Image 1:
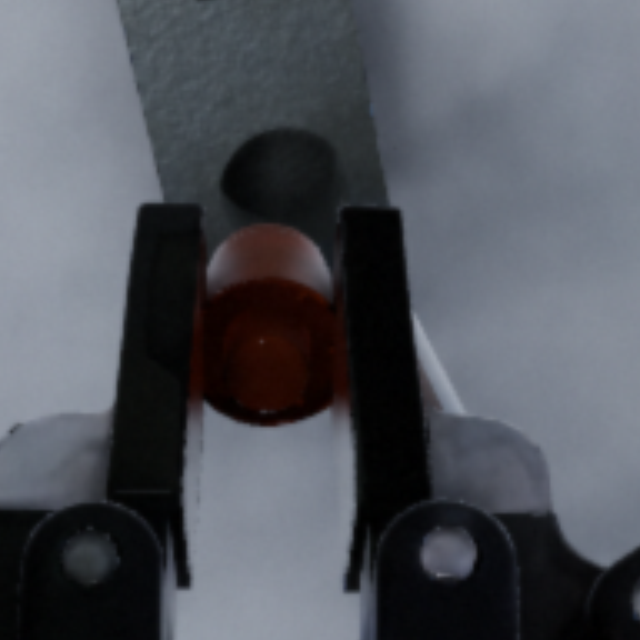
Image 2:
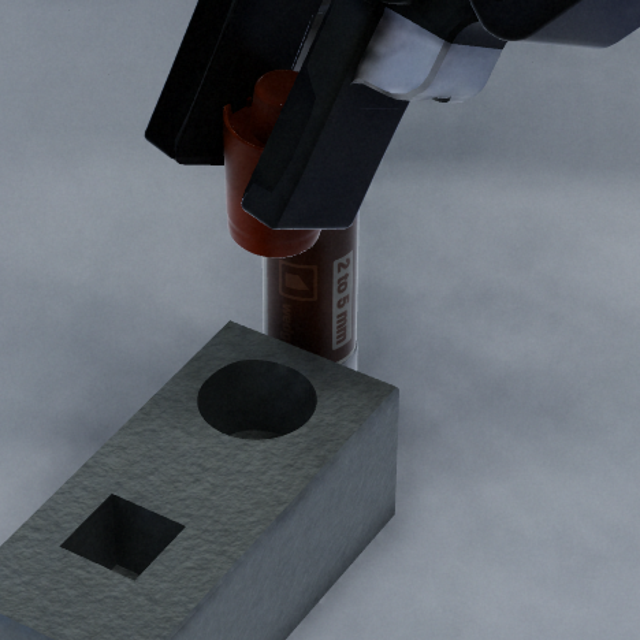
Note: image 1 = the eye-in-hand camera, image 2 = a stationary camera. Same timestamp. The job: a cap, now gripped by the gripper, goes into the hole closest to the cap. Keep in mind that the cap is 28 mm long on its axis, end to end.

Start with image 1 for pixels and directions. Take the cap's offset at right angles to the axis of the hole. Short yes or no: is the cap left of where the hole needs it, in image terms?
Yes
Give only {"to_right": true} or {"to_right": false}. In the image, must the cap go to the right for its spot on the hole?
{"to_right": true}
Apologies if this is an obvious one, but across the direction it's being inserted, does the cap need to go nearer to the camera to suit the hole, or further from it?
further
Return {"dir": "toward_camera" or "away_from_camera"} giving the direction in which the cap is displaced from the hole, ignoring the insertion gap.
{"dir": "toward_camera"}
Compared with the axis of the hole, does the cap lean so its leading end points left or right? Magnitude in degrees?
5.2° right
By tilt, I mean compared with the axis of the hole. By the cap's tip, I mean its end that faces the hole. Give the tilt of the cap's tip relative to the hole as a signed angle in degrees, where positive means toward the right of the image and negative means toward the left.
+5.2°
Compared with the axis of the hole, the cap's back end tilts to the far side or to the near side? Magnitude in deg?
2.2° to the near side
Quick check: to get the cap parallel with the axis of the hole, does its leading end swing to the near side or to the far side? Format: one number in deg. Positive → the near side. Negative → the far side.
2.2
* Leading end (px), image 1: (267, 278)
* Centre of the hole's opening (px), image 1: (286, 191)
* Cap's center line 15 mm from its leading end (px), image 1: (267, 325)
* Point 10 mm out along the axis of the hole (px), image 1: (294, 212)
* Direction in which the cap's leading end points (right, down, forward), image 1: [0.02, -0.16, 0.99]
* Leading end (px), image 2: (274, 227)
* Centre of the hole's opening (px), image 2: (256, 398)
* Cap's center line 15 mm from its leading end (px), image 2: (279, 154)
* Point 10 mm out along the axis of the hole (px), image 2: (256, 354)
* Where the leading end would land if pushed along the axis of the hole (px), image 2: (275, 424)
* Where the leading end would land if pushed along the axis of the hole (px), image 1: (242, 177)
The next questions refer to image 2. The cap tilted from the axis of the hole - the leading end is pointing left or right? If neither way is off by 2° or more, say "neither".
Left
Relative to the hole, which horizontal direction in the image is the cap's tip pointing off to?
Left
